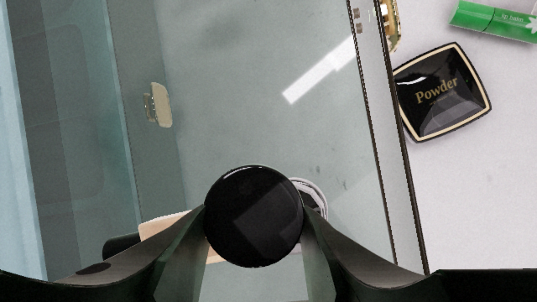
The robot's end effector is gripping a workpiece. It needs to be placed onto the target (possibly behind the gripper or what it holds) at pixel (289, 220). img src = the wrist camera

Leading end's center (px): [254, 209]
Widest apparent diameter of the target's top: 73 px
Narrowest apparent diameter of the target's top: 68 px
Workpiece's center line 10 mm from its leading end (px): [253, 213]
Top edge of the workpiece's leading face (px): [254, 163]
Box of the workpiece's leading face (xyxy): [208, 163, 300, 255]
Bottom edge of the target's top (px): [289, 255]
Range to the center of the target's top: 17.3 cm
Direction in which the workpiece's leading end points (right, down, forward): [-0.01, 0.03, 1.00]
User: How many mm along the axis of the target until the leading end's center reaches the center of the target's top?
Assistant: Hard to tell from nearly end-on: probably 10 to 28 mm. A side view would settle it.
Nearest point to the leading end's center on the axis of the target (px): [284, 229]
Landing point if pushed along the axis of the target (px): [263, 202]
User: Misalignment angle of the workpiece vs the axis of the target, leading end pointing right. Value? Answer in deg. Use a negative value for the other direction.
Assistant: -11
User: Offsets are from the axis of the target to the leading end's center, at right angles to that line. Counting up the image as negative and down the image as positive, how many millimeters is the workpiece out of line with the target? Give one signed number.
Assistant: -9.3 mm
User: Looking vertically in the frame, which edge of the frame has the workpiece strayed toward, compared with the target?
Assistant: The top edge
